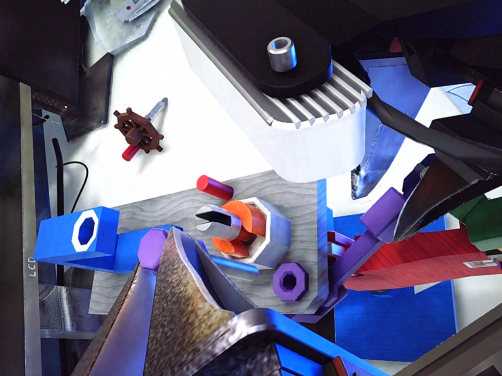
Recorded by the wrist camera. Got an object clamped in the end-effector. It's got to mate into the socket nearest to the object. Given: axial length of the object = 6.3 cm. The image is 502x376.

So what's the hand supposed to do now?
Swing the object's tail end 4° away from the camera, pivoting on its leading end. Move the object 2.3 mm toward the camera. Then push it straight in.
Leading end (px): [255, 273]
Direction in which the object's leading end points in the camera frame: [0.56, 0.29, 0.78]
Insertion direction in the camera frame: [0.61, 0.28, 0.74]
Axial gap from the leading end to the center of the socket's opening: 23.0 mm
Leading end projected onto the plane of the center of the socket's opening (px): [284, 280]
